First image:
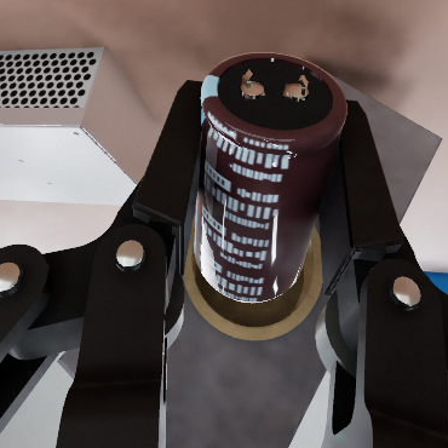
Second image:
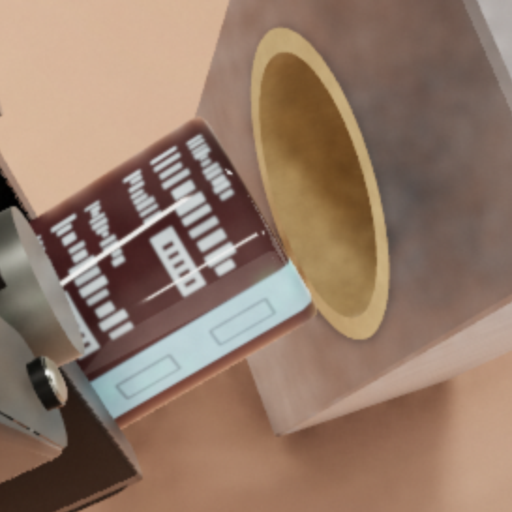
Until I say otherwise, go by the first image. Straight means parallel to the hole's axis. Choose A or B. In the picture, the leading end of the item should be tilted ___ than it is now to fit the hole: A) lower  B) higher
B
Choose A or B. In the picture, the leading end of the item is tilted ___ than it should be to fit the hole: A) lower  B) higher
A
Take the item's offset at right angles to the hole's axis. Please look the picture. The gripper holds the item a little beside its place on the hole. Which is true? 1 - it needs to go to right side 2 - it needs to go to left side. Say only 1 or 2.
1
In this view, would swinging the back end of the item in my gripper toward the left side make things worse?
No
